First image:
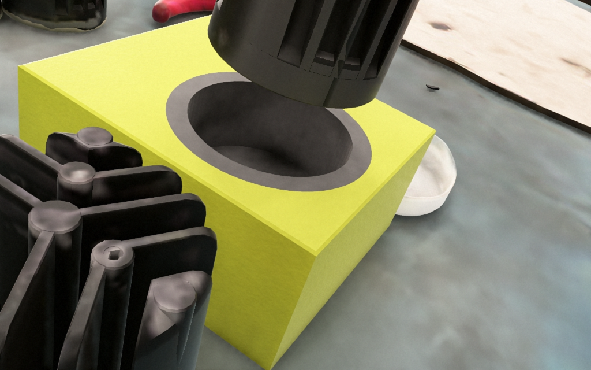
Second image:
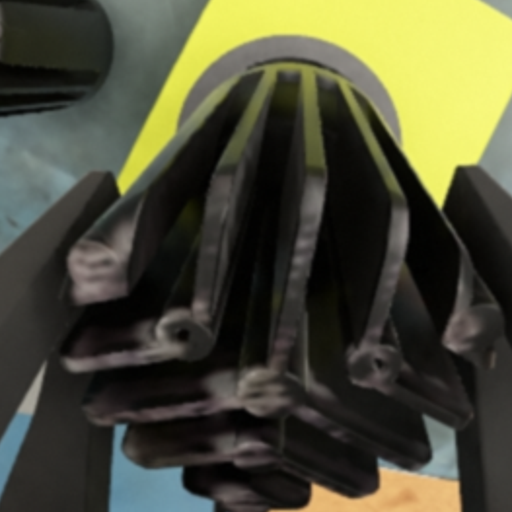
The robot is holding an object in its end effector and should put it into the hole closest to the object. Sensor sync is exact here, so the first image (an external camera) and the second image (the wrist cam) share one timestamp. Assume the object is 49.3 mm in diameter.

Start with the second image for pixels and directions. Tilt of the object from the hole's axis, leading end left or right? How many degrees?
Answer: right, 1°
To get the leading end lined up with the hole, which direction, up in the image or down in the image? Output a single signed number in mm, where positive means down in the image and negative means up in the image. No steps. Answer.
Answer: -0.9
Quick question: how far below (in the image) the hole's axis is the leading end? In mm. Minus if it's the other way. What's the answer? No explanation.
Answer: 0.9
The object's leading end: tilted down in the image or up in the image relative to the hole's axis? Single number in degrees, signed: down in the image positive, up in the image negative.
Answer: -4
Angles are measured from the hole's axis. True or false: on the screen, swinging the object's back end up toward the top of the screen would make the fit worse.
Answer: False
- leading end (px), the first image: [295, 56]
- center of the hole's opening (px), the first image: [272, 124]
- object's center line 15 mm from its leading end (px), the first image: [314, 5]
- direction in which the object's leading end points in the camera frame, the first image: [-0.33, 0.74, 0.58]
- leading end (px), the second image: [287, 170]
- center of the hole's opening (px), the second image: [288, 149]
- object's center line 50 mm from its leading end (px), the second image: [280, 273]
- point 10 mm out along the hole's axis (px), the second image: [288, 156]
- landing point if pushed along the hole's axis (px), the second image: [288, 152]
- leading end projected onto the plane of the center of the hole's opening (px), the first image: [275, 125]
